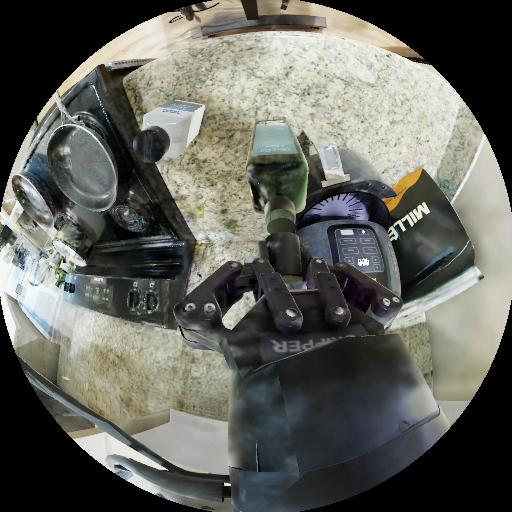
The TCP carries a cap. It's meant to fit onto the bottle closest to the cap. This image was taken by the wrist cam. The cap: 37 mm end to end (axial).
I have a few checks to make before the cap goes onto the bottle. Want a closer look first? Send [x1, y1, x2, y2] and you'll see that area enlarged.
[230, 190, 330, 290]
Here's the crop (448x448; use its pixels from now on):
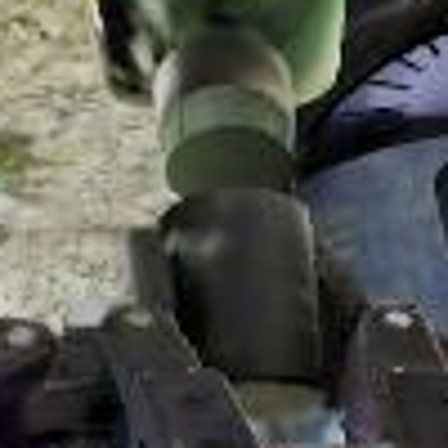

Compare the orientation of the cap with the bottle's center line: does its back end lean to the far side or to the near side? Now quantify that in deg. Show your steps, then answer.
Leading end at (233, 225)
30 mm back along its center line: (242, 366)
If it were straight, that would be at (240, 354)
The difference has a component of 14.4 px to the far side
At about 2.56 px/mm, that's 14.4 / 2.56 = 5.6 mm
Its back end leans asin(5.6 / 30) = 11° that way, so its leading end points to the near side
=> 11° to the far side
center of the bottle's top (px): (229, 170)
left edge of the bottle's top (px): (164, 175)
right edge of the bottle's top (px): (294, 167)
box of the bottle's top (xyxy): [164, 124, 294, 211]
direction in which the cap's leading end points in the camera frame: [0.00, -0.92, 0.38]
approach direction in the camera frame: [0.04, -0.84, 0.54]
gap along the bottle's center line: 13.3 mm
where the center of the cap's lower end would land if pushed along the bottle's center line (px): (230, 175)
